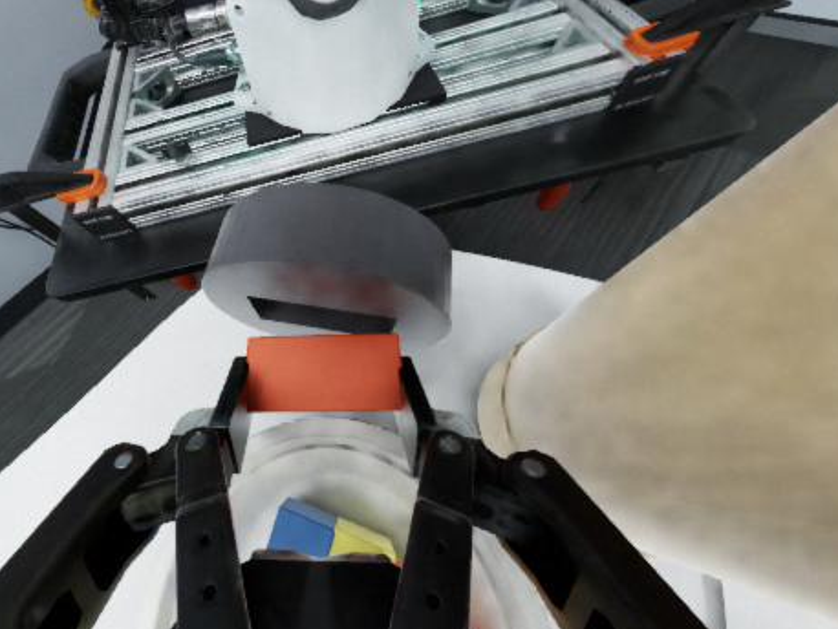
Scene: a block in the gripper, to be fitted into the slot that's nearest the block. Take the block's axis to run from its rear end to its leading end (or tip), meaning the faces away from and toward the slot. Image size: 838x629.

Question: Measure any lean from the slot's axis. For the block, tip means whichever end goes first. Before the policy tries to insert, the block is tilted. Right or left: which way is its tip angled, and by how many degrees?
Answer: Left, 12 degrees
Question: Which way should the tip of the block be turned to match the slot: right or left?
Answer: Right
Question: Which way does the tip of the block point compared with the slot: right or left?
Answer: Left
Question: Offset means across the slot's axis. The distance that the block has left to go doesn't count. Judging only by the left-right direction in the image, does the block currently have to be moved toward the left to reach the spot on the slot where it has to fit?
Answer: Yes
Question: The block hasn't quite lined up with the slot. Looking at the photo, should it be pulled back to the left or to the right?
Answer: It should be pulled back to the left.
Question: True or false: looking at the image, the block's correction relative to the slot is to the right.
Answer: False
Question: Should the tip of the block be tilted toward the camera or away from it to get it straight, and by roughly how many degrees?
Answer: Away from the camera, 8°
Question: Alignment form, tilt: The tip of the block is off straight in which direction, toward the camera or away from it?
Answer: The tip is off straight by 8° toward the camera.
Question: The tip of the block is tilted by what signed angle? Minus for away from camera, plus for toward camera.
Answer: +8°
